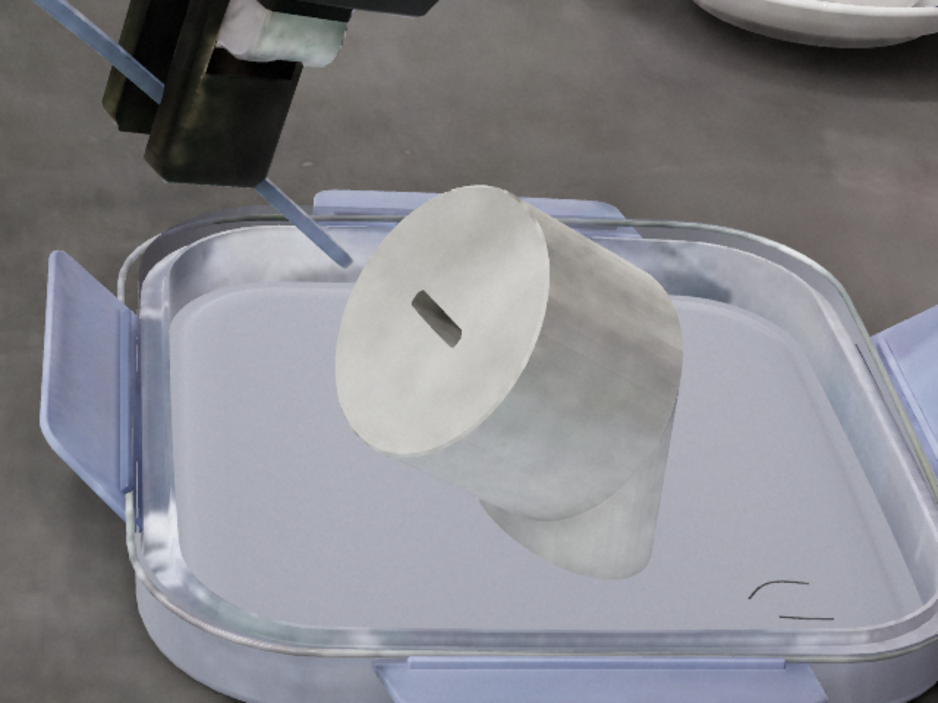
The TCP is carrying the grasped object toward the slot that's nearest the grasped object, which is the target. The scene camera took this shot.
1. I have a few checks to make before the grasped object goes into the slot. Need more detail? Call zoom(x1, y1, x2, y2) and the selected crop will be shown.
zoom(200, 40, 570, 410)
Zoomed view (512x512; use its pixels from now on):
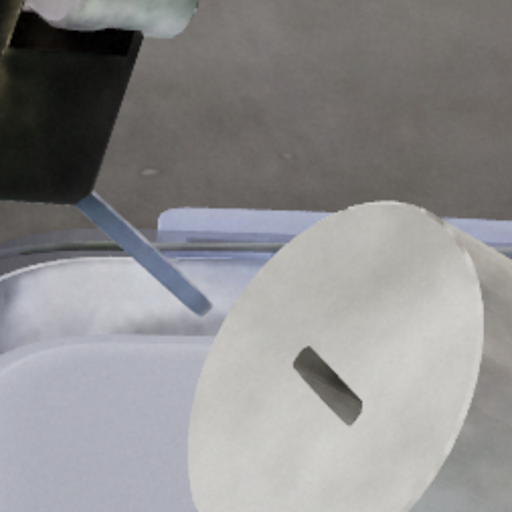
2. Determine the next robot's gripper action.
Swing the grasped object's tail end 9° down in the image and 6° farther from the camera, pivoting on its leading end. Move the grasped object 2.1 mm down in the image. Then guide it straight in.
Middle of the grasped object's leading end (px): (196, 299)
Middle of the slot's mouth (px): (327, 385)
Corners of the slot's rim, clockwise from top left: (306, 342), (366, 405), (349, 429), (290, 365)
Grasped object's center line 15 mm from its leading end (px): (131, 245)
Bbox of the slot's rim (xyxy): [290, 342, 366, 429]
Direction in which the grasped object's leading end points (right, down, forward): [0.53, 0.45, 0.72]
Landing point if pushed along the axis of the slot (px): (334, 371)
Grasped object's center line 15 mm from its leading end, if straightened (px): (116, 257)
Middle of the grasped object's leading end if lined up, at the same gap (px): (189, 313)
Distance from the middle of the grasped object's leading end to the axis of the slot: 2.1 mm
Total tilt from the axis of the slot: 11°
